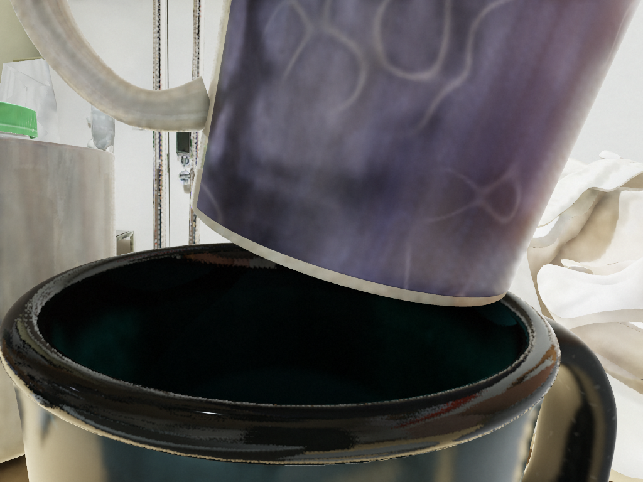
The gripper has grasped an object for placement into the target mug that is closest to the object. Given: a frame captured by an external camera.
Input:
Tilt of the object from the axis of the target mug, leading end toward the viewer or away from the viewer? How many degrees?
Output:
6° away
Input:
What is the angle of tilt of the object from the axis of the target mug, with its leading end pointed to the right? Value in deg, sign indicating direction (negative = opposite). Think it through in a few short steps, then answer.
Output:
Leading end at (346, 232)
50 mm back along its center line: (411, 13)
If it were straight, that would be at (361, 16)
The difference has a component of 46.1 px to the right
At about 4.53 px/mm, that's 46.1 / 4.53 = 10.2 mm
Its top leans asin(10.2 / 50) = 12° that way, so its leading end points to the left
Final answer: -12
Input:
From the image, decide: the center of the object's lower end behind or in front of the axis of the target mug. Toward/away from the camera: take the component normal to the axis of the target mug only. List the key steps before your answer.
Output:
Leading end at (346, 232), target mug at (299, 279)
Gap along the axis ≈ 10.6 mm
Pushed straight in, it lands at (344, 273)
Its miss has a component of 8.1 px away from the viewer
Scale that way ≈ 1.02 px/mm
Offset = 8.1 / 1.02 = 7.9 mm
Final answer: Behind
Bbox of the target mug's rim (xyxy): [40, 244, 528, 400]
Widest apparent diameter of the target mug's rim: 489 px
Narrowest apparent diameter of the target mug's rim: 153 px
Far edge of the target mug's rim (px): (309, 246)
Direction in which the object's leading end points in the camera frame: [-0.26, 0.93, 0.25]
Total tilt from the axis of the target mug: 13°
